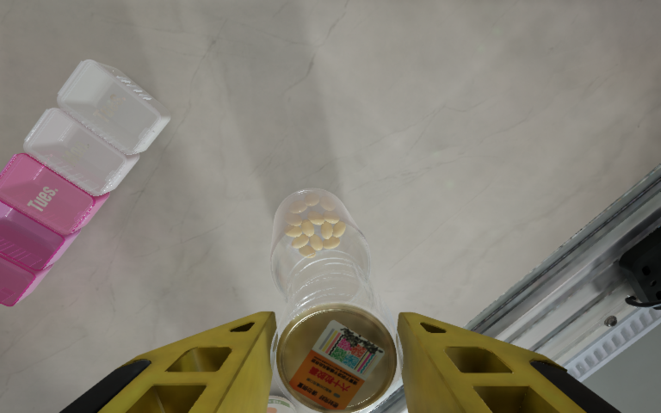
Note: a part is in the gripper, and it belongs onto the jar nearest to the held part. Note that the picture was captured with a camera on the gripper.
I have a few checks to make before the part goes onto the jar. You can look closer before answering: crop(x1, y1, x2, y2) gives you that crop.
crop(220, 220, 410, 410)
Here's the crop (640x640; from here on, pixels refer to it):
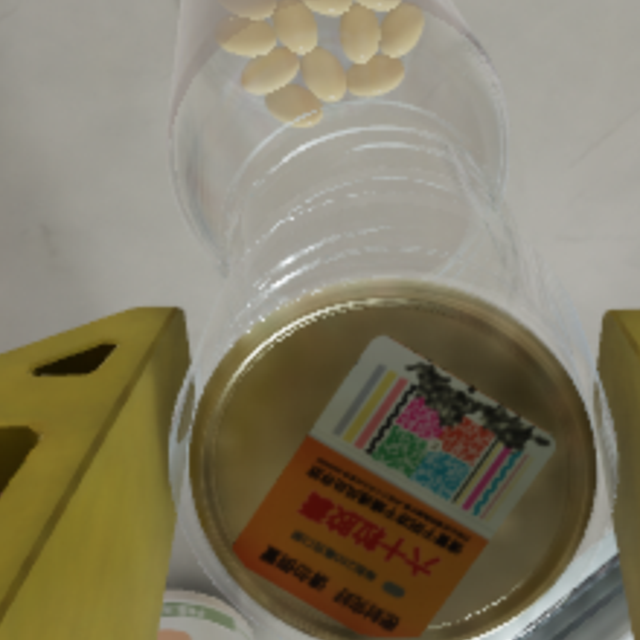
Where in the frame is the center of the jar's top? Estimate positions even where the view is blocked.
x=377, y=294
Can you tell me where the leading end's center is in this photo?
x=393, y=374
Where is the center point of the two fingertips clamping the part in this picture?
x=391, y=345
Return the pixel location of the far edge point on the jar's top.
x=405, y=408
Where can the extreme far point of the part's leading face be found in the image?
x=429, y=546
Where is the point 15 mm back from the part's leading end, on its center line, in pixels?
x=391, y=474
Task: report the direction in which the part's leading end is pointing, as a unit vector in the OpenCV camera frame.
[0.04, -0.13, 0.99]
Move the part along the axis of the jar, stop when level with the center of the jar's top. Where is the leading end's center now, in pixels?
x=375, y=296
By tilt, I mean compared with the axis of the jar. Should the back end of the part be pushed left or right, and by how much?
Right, 9°
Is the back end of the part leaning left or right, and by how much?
Left, 9°
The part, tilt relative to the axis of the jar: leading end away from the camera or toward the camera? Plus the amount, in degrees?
away, 12°
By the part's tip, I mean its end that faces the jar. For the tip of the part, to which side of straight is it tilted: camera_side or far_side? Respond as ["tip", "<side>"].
["tip", "far_side"]
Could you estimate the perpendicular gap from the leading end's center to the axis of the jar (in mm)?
0 mm
